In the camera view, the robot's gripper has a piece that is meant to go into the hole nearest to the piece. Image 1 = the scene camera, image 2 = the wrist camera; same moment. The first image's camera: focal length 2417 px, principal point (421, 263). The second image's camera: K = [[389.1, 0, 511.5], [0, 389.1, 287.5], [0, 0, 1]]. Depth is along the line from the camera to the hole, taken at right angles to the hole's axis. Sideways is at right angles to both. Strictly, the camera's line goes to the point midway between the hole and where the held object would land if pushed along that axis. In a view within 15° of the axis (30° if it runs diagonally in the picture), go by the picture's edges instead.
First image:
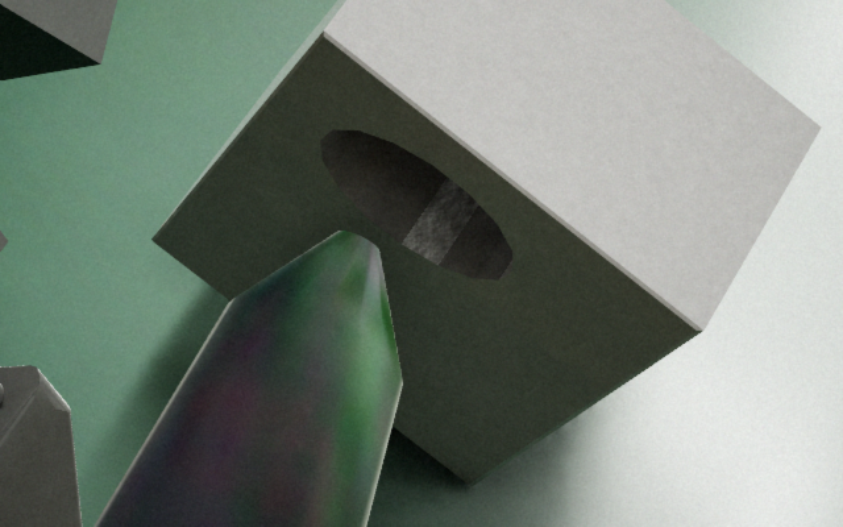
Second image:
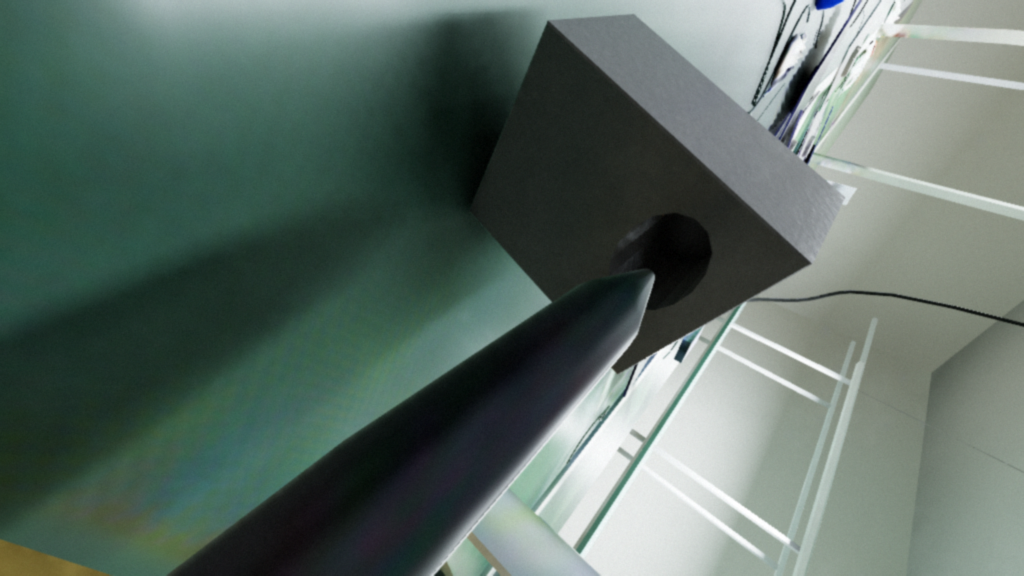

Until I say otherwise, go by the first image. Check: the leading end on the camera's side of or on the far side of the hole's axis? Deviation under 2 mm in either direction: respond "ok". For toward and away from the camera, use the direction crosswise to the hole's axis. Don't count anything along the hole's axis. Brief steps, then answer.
The first image: leading end at (358, 242), hole at (416, 205)
The second image: leading end at (644, 278), hole at (654, 265)
Let g be the gap along the axis, d the offset away from the first image's camera, and s the offset to the right in the first image
s ≈ -4.5 mm
In the first image it looks 10.5 mm out along the axis: 0.84 g + 0.54 d = 10.5
In the second image it looks 0.6 mm across the axis (down is positive): -1.0 d + 0.06 s = 0.6
Solving: g = 13.1 mm, d = -0.9 mm
Answer: ok
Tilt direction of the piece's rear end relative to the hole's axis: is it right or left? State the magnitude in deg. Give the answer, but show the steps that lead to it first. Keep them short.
Leading end at (358, 242)
30 mm back along its center line: (294, 395)
If it were straight, that would be at (265, 375)
The difference has a component of 35.2 px right
At about 6.28 px/mm, that's 35.2 / 6.28 = 5.6 mm
Its rear end leans asin(5.6 / 30) = 11° that way, so its leading end points left
Answer: 11° right
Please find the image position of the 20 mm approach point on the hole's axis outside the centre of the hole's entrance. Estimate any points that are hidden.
(358, 290)
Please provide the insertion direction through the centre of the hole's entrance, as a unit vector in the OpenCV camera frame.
[0.48, -0.71, 0.52]
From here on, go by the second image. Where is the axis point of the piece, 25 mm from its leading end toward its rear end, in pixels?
(585, 330)
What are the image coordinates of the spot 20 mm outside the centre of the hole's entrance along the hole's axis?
(621, 296)
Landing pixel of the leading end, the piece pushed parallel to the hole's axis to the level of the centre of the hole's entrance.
(665, 258)
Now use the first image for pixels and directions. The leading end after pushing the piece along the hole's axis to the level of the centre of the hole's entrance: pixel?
(396, 188)
